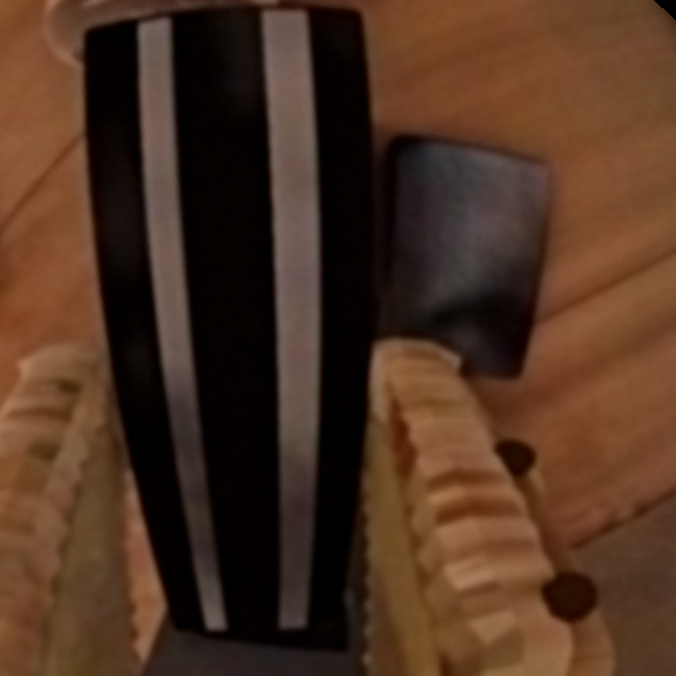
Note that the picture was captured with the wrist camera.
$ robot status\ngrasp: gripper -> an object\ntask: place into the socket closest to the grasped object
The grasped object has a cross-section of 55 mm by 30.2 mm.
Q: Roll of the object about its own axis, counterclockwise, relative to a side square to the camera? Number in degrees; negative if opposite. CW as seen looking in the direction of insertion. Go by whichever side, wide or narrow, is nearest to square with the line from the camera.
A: -1.8
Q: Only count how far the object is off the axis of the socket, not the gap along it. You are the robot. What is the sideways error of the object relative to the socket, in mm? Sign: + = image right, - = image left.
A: -6.4 mm
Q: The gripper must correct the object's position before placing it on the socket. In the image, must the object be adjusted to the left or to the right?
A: To the right
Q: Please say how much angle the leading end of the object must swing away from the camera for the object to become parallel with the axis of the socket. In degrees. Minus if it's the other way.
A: 4.1
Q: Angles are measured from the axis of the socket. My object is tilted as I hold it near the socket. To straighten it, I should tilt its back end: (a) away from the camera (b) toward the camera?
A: b
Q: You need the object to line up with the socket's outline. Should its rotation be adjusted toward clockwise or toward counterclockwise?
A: It should be adjusted toward clockwise.
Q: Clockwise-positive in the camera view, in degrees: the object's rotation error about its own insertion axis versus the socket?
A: -10.8°
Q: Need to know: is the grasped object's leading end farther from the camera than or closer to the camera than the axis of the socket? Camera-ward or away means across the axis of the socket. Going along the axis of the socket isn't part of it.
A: Farther
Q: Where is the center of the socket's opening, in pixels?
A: [274, 608]
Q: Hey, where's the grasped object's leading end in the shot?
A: [255, 599]
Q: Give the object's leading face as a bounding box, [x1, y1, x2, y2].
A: [173, 565, 339, 632]
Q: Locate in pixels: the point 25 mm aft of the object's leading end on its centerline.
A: [252, 548]
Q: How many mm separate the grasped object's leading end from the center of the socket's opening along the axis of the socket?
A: 3.7 mm
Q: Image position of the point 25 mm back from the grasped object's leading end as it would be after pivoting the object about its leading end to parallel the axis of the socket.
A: [253, 552]
